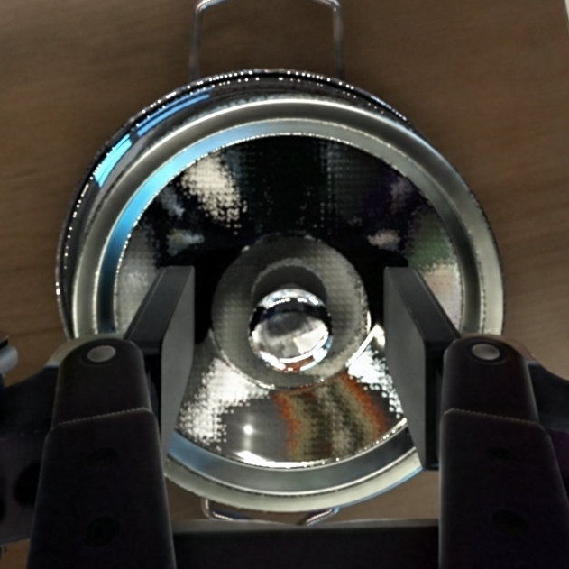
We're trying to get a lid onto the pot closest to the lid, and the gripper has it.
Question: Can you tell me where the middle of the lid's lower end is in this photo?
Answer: [290, 303]
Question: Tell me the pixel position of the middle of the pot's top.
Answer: [269, 279]
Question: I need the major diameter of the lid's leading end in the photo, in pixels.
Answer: 363
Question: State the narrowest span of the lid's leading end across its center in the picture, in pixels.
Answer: 348
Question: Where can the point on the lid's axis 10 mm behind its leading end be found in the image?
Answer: [291, 326]
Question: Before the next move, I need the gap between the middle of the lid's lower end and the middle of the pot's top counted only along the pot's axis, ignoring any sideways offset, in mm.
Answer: 1.3
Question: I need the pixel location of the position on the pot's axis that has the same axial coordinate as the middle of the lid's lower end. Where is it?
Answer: [269, 282]
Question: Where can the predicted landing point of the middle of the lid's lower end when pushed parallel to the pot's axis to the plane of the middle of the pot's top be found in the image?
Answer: [290, 300]
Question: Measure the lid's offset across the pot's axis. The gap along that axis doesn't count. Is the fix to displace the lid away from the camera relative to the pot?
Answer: No
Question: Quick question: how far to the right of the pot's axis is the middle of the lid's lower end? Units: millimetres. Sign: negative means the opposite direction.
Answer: +4.9
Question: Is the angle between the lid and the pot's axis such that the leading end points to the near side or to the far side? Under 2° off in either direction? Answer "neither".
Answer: neither
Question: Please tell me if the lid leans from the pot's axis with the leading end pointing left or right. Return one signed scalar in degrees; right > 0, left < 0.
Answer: +1
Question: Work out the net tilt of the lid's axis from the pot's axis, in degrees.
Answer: 1
